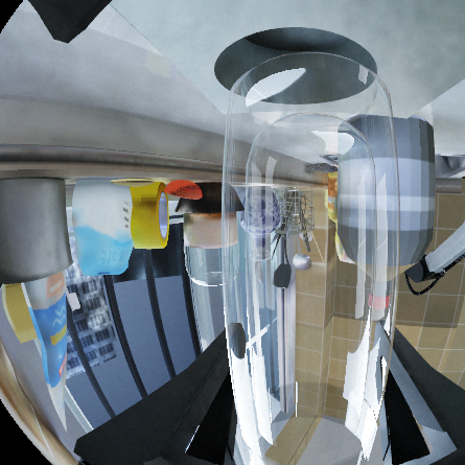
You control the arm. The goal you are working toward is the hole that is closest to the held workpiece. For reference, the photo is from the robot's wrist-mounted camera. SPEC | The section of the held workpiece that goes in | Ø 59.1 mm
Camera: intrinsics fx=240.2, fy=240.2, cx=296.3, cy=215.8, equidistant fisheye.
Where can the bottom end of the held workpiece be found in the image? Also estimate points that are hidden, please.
(309, 94)

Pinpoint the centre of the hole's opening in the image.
(295, 76)

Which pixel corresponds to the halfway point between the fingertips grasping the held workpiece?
(309, 332)

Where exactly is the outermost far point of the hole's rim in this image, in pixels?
(297, 104)

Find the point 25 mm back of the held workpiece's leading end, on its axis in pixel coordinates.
(310, 156)

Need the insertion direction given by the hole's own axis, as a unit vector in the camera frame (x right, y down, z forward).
[0.01, -1.00, -0.09]

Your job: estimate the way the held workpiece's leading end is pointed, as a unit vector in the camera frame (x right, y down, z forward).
[0.00, -1.00, 0.04]

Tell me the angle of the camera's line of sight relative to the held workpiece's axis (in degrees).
59

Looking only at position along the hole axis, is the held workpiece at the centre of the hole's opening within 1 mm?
no

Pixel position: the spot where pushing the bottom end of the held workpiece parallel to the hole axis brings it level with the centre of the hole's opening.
(309, 76)

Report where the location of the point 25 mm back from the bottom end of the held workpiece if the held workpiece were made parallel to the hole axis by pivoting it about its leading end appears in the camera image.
(309, 158)

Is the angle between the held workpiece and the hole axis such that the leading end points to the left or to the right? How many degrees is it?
1 deg left

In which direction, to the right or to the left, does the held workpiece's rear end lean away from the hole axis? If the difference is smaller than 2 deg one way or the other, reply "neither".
neither

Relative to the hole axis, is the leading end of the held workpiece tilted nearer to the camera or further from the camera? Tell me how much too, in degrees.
7 deg further

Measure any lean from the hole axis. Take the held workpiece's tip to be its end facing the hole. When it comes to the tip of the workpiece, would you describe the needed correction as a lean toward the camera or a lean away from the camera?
Toward

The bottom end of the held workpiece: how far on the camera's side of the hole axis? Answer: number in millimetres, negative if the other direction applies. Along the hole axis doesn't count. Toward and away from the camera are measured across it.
-0.3
